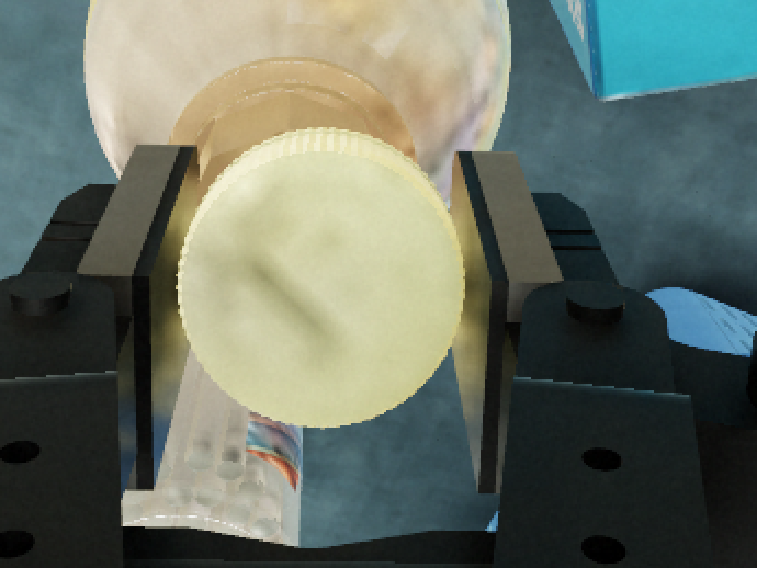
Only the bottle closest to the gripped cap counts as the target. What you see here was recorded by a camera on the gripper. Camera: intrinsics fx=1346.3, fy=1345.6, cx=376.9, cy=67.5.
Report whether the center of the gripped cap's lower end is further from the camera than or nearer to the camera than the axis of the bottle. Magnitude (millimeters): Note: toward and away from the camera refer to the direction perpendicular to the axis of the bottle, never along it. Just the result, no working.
0.1 mm further
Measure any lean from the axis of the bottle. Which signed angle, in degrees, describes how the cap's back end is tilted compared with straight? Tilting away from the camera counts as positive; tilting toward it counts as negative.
-20°
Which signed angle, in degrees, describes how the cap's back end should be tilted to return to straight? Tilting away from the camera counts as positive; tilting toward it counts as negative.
+20°
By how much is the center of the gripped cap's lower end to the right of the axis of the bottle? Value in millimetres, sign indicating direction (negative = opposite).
4.0
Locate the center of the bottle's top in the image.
[288, 225]
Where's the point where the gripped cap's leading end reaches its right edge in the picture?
[458, 261]
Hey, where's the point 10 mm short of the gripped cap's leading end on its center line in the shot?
[323, 281]
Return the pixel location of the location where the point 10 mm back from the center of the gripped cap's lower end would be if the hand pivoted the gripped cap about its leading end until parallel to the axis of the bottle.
[324, 312]
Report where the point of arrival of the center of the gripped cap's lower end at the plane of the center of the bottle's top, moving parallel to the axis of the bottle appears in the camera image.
[322, 226]
